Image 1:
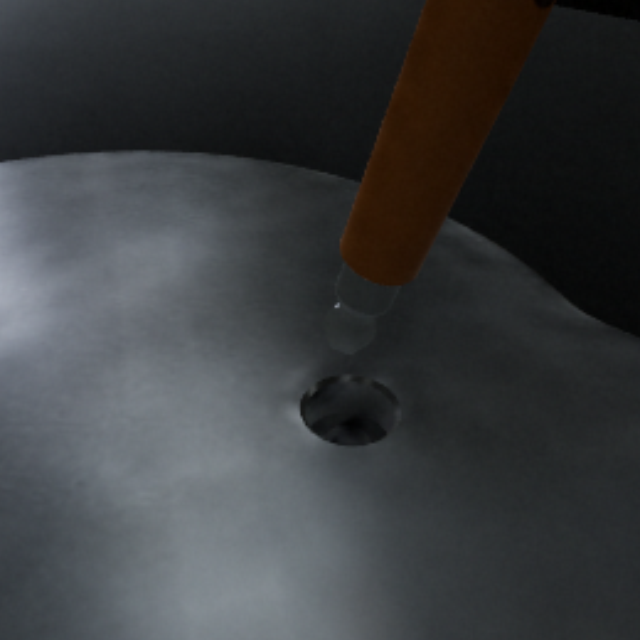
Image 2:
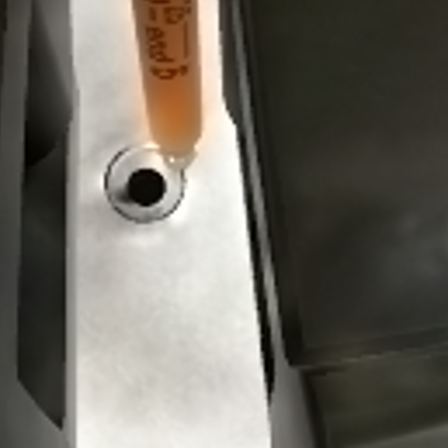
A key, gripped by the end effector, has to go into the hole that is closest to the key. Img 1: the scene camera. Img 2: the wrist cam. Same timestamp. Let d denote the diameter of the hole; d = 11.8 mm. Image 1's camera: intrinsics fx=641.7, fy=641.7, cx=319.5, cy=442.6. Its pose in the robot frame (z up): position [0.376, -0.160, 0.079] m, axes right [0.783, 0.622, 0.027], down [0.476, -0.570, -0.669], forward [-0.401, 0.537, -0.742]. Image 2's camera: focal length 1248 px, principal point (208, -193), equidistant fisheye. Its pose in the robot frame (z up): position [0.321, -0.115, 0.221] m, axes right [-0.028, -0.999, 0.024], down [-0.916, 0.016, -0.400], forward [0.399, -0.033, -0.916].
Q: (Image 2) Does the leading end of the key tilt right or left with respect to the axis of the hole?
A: right
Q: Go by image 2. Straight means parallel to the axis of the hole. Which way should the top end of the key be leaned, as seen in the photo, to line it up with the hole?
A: Right
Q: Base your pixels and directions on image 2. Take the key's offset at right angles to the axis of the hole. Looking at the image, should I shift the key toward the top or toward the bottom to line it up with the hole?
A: Shift it toward the bottom of the image.
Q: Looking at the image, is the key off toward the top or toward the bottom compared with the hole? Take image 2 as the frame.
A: It's off toward the top of the image.
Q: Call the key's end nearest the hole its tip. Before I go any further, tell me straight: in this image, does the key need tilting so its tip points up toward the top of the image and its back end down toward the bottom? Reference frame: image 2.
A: Yes
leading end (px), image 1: (344, 339)
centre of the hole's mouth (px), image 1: (350, 409)
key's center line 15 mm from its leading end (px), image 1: (393, 225)
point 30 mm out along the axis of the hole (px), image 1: (370, 185)
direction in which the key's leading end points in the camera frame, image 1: [-0.26, 0.54, 0.81]
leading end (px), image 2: (178, 158)
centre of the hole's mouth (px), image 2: (145, 182)
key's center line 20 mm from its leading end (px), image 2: (173, 100)
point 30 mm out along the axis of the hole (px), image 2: (139, 159)
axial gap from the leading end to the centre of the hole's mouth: 15.7 mm
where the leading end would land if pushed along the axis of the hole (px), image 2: (178, 170)
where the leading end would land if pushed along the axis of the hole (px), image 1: (337, 439)
